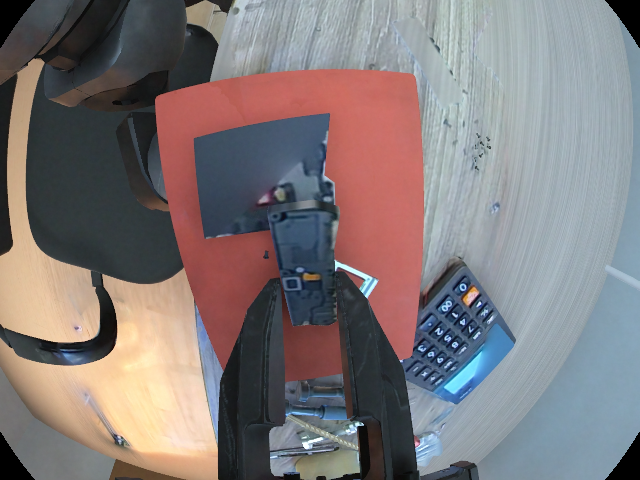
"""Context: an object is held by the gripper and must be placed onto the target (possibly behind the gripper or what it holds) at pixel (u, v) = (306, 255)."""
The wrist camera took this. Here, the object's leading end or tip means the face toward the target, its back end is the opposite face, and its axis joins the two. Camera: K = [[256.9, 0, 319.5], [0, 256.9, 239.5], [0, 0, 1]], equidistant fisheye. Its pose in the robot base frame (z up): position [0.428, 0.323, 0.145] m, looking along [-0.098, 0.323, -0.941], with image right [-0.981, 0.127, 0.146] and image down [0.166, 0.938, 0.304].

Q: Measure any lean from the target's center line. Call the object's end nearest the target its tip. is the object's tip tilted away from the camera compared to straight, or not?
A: no
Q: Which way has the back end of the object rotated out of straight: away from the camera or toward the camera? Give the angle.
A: Away from the camera, 22.6°
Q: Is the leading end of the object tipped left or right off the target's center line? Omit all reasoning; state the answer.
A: Right
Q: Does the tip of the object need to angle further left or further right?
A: Further left
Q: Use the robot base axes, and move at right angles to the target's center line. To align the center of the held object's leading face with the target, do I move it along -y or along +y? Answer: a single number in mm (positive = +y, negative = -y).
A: -0.6
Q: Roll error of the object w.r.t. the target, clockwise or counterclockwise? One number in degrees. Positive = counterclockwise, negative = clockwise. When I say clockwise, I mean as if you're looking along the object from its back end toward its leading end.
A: -1.0
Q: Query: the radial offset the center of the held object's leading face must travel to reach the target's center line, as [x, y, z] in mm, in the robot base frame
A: [-0.7, -0.6, 0.0]
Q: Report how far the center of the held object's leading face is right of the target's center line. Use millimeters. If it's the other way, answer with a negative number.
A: -0.8
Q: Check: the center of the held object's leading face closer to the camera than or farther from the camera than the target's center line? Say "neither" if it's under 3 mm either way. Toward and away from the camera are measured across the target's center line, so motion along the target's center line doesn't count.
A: neither
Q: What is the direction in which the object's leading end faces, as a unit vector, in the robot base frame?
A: [-0.13, -0.39, -0.91]
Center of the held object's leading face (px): (310, 275)
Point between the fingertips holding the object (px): (307, 278)
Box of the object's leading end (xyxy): [269, 200, 338, 320]
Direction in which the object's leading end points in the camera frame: [-0.06, -0.67, 0.74]
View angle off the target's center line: 22.0°
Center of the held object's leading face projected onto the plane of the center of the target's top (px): (305, 257)
